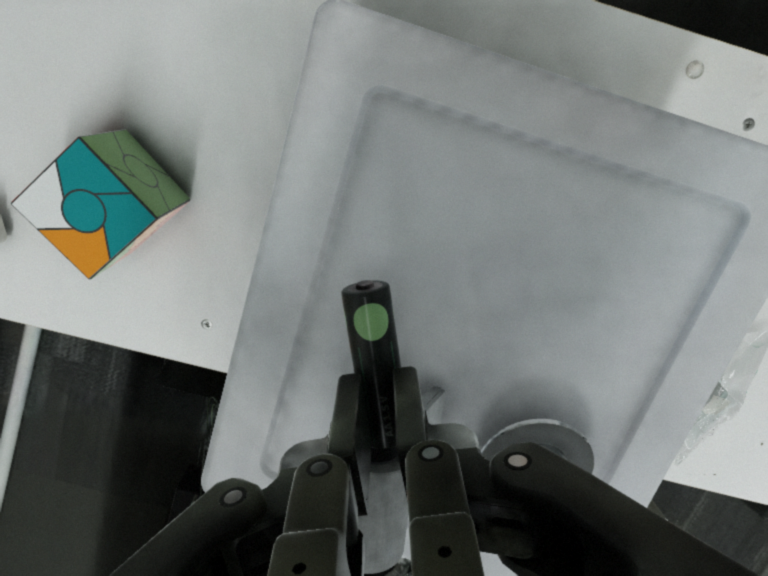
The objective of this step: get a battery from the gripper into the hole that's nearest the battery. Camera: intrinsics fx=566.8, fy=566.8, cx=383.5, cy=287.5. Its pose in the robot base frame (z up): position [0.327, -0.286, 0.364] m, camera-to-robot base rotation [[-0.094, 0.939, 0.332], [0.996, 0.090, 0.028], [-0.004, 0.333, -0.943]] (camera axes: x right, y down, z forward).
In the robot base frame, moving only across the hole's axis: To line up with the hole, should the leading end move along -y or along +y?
-y
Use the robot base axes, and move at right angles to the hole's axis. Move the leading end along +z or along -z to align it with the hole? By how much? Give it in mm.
0 mm
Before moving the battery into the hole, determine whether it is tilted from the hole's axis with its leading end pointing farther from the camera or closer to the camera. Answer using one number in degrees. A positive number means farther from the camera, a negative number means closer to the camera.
-3
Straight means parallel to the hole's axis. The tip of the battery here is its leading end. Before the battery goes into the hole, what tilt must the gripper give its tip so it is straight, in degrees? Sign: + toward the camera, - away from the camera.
-3°
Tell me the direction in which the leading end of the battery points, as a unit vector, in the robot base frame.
[0.97, 0.23, 0.06]
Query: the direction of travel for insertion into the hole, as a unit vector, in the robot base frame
[1.00, 0.00, 0.00]
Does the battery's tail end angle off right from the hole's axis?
No
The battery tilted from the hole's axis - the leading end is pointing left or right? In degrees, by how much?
Right, 13°
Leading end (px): x=388, y=438
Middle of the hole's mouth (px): x=375, y=446
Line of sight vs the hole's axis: 55°
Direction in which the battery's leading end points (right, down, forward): [0.14, 0.95, 0.27]
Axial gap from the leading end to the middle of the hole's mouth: 3 mm
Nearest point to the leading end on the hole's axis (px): x=376, y=437
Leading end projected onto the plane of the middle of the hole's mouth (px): x=387, y=447
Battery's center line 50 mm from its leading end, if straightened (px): x=405, y=287
